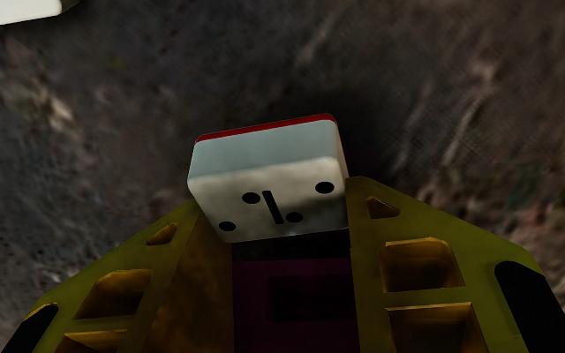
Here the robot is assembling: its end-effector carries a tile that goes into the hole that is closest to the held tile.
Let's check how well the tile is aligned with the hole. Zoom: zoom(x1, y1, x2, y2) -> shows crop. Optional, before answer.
zoom(110, 53, 410, 353)
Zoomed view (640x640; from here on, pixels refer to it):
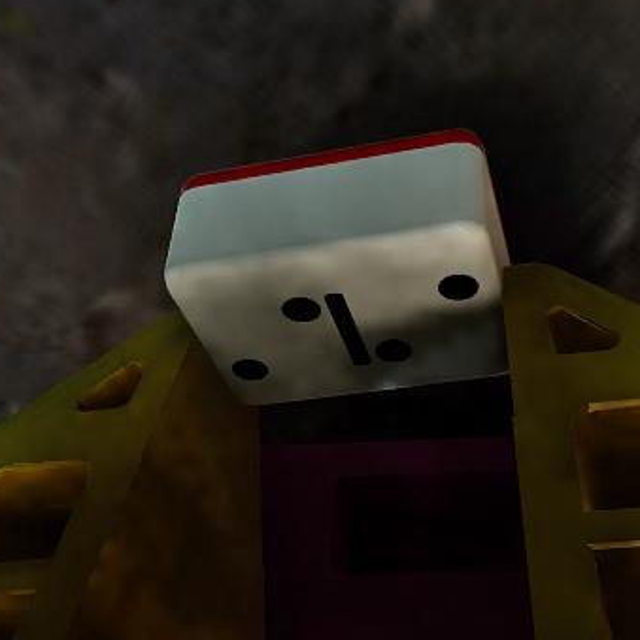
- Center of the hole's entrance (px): (446, 520)
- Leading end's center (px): (379, 342)
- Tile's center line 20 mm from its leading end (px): (324, 211)
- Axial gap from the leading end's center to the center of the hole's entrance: 36.3 mm
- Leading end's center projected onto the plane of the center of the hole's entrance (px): (413, 520)

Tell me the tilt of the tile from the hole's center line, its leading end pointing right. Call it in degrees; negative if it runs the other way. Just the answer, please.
7

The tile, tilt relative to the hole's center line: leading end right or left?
Right

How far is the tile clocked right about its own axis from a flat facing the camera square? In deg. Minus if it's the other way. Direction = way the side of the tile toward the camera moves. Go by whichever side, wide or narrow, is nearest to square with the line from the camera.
-19

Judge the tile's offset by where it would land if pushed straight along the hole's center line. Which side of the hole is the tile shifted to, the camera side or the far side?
The far side, 0.8 mm.

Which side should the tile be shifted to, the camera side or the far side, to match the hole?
The camera side, 0.8 mm.
